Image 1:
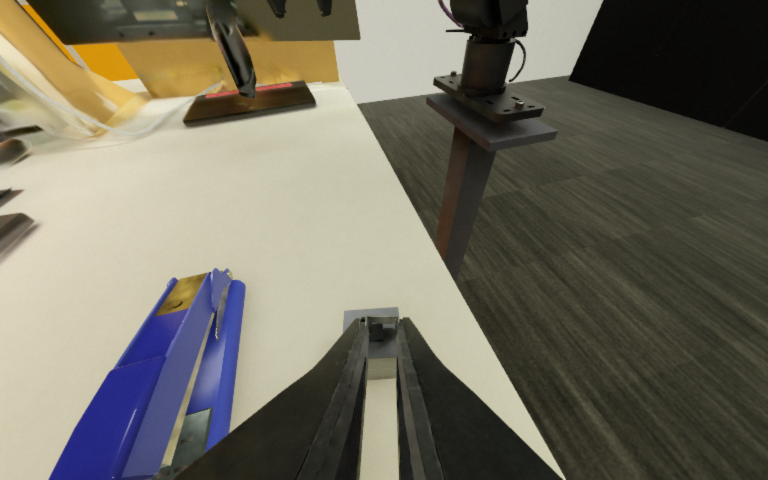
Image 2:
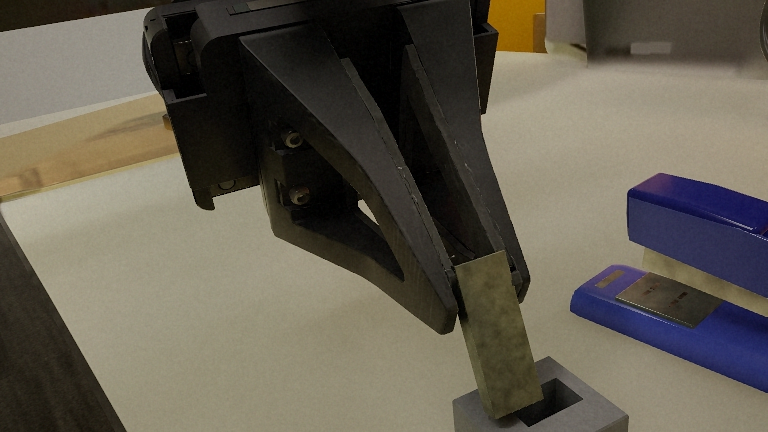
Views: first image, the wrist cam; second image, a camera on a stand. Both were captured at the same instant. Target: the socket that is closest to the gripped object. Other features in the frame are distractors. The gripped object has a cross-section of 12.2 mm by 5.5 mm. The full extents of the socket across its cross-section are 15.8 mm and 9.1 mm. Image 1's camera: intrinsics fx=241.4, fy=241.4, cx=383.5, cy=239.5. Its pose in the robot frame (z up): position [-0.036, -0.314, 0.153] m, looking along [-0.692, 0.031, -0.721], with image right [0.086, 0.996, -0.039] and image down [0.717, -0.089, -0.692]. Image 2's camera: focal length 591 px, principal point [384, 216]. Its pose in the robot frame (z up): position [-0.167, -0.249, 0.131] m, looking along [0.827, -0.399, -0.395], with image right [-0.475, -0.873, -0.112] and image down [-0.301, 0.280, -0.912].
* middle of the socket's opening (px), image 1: [367, 333]
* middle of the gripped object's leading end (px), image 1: [383, 328]
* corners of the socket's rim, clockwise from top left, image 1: [351, 325], [382, 323], [383, 341], [350, 343]
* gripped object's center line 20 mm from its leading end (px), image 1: [382, 326]
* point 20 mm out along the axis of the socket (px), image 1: [362, 314]
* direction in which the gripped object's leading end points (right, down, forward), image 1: [0.01, 0.39, 0.92]
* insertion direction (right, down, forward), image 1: [0.04, 0.69, 0.72]
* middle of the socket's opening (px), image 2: [543, 401]
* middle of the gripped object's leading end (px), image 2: [514, 405]
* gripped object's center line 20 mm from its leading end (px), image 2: [490, 318]
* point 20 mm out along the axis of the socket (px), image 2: [542, 327]
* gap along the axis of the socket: 3 mm
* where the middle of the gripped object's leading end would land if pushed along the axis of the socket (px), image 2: [514, 416]
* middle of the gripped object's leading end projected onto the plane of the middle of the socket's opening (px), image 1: [383, 331]
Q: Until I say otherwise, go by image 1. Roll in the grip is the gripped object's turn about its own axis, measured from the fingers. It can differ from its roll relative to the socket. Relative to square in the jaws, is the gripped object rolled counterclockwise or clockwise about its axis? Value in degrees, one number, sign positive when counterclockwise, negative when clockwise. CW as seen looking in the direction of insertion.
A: -1
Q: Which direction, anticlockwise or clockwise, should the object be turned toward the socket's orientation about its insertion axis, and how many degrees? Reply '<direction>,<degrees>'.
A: anticlockwise,6
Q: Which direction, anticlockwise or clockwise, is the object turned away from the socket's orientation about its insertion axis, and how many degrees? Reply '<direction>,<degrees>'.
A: clockwise,6
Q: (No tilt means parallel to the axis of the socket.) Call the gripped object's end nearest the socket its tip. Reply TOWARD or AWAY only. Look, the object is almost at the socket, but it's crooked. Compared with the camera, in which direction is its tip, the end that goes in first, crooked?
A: AWAY
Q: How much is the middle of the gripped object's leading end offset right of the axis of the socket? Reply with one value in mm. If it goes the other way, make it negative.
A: 8
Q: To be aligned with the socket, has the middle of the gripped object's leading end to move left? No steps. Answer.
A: yes
